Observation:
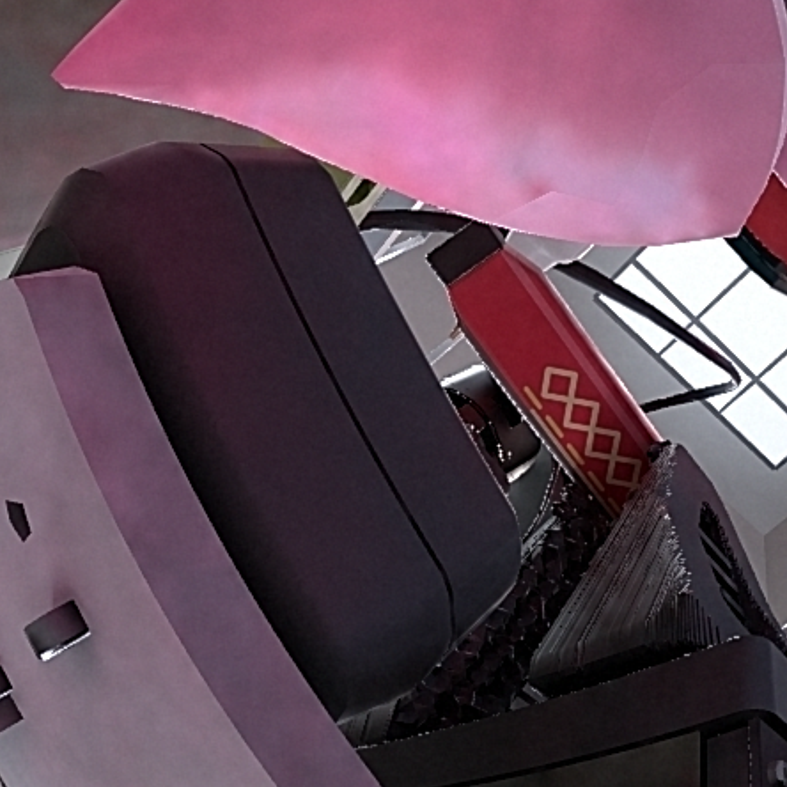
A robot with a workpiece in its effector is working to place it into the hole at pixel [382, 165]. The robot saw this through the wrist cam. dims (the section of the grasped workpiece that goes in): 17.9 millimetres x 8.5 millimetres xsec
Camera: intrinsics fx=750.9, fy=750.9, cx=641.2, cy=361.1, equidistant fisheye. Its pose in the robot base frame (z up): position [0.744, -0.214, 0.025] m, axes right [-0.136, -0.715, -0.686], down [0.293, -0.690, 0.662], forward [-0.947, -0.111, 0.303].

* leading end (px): (454, 233)
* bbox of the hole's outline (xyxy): [339, 123, 424, 210]
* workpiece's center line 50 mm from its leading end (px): (605, 442)
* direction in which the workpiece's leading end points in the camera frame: [-0.55, -0.79, -0.27]
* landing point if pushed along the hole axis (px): (394, 177)
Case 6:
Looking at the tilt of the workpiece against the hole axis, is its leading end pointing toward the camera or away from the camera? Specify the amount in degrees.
toward, 6.9°
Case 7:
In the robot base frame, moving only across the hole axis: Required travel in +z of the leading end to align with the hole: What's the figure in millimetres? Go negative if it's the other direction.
-4.3
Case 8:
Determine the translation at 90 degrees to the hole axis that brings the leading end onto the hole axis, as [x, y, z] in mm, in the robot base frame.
[11.5, -0.7, -4.3]
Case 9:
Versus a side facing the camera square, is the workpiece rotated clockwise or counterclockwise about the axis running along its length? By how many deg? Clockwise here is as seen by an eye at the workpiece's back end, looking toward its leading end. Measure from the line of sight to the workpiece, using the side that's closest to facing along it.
counterclockwise, 11.9°
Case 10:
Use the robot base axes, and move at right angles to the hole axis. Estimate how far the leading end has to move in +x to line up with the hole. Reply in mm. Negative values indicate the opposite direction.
11.5
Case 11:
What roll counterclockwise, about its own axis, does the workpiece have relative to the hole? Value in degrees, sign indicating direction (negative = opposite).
-9.6
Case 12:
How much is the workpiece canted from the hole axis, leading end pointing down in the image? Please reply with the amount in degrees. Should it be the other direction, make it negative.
-11.7
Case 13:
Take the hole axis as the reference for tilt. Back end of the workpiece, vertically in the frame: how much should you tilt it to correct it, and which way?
11.7°, up
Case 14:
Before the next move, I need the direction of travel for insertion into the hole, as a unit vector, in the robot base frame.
[0.06, 1.00, 0.00]
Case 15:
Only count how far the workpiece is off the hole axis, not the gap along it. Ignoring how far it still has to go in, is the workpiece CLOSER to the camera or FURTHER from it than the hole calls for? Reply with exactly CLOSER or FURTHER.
FURTHER
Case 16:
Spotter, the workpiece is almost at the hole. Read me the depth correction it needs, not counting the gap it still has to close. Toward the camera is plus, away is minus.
+12.3 mm
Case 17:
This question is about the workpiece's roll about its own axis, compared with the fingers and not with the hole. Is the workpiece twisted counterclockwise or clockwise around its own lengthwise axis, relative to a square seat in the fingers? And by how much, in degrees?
clockwise, 14.9°
